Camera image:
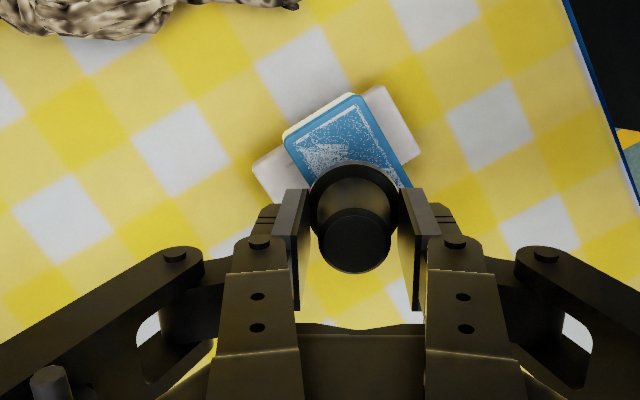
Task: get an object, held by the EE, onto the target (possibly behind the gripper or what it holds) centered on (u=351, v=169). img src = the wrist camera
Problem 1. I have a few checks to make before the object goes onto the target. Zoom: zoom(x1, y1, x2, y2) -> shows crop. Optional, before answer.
zoom(120, 0, 500, 380)
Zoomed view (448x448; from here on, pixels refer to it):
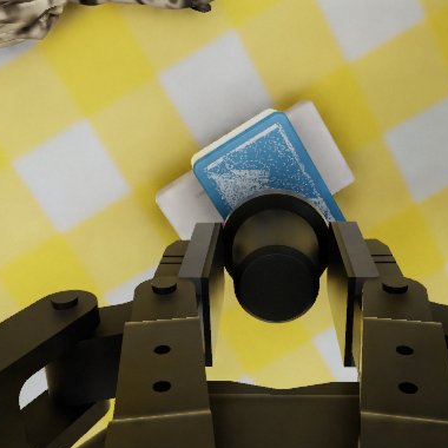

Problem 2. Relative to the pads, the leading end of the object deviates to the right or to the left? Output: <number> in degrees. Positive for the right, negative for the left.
0

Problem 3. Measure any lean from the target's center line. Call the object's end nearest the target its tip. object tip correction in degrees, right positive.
-9

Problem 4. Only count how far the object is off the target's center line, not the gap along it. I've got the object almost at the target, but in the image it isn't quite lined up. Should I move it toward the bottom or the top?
top

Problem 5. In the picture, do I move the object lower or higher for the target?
Move it higher in the picture.

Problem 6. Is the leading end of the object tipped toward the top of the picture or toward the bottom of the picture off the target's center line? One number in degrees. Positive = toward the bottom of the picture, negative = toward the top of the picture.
-4

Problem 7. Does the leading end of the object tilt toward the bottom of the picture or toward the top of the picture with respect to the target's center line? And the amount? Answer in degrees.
Up, 4°

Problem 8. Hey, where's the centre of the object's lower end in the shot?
(275, 240)

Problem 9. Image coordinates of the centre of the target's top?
(273, 199)

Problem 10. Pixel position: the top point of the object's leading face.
(276, 187)

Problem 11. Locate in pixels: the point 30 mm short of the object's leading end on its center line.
(276, 282)

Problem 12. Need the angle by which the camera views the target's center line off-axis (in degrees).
15°

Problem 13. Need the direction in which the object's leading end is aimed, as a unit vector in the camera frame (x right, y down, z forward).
[0.05, -0.33, 0.94]

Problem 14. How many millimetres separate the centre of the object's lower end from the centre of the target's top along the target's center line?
Hard to tell from nearly end-on: probably 1 to 19 mm. A side view would help.

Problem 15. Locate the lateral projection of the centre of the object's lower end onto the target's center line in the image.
(276, 203)

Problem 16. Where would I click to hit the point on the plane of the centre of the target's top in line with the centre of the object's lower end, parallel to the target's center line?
(272, 235)
